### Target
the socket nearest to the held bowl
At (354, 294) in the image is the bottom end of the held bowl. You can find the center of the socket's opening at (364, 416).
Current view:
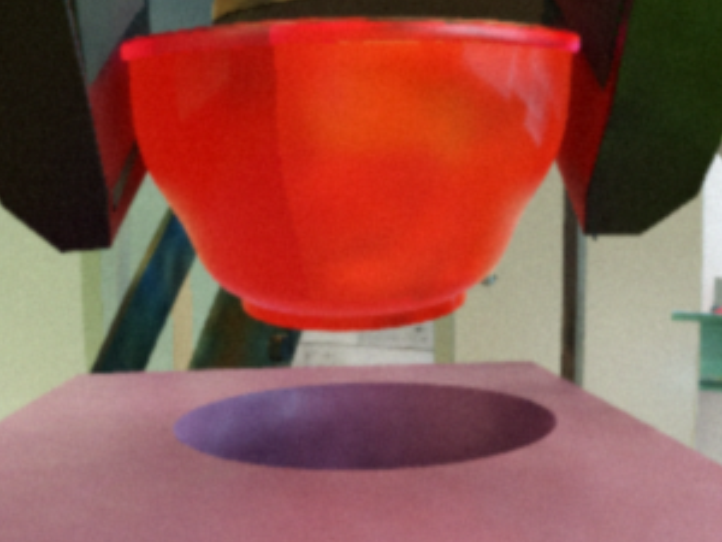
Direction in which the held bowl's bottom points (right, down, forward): [-0.02, 0.92, 0.39]
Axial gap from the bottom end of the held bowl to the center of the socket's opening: 14 mm
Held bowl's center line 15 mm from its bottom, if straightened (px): (353, 159)
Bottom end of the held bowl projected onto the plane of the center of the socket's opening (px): (356, 422)

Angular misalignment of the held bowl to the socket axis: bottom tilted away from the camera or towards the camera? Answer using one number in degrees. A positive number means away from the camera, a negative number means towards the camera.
13

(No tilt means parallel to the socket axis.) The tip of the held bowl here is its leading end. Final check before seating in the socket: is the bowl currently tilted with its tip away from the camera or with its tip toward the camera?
It is tilted with its tip 13° away from the camera.

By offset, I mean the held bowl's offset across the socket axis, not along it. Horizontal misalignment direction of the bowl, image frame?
left

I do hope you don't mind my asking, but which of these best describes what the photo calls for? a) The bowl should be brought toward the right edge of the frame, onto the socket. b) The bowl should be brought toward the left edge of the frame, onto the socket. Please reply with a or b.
a

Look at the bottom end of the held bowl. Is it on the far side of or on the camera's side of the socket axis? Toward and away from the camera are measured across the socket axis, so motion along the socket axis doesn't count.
Camera's side

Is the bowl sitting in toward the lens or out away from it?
in

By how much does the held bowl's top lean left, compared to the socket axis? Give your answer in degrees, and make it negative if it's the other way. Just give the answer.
1
